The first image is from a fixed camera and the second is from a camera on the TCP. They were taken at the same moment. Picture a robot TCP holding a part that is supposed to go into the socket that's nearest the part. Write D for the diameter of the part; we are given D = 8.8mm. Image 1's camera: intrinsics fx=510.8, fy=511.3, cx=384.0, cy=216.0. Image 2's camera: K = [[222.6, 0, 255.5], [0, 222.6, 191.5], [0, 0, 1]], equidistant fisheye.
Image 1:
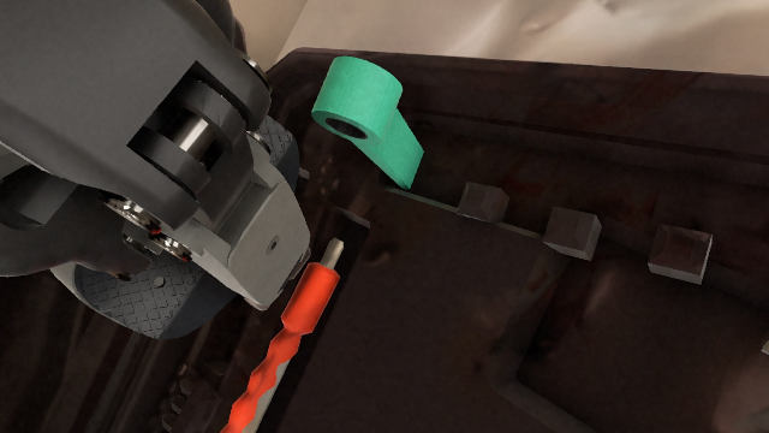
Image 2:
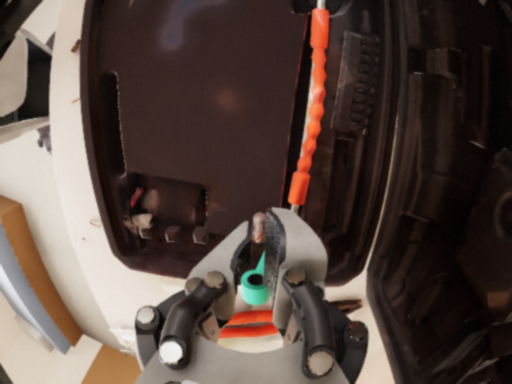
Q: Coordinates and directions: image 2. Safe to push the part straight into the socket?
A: No. Swing the part's tail end 20° further from the camera, pivoting on its leading end. Move the part 2.0 mm to the left and 1.6 mm nearer to the camera. Then guide it straight in.
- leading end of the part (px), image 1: (299,242)
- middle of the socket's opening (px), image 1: (346,128)
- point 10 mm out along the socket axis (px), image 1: (333,162)
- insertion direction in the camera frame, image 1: [0.36, -0.92, 0.13]
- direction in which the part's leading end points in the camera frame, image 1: [0.52, -0.76, 0.39]
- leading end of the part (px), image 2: (259,238)
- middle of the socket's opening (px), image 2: (256,279)
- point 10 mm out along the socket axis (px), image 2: (256,268)
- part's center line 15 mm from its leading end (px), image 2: (259,222)
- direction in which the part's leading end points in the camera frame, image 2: [0.00, 0.75, 0.66]
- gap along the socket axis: 33.6 mm
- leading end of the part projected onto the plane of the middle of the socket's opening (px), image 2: (258,277)
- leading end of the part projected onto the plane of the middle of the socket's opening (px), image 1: (344,130)
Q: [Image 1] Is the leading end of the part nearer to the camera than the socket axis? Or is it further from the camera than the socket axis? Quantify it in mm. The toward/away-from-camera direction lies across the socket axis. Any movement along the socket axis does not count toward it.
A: 2.6 mm further
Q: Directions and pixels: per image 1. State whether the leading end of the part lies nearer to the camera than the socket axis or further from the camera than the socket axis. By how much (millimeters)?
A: 2.6 mm further
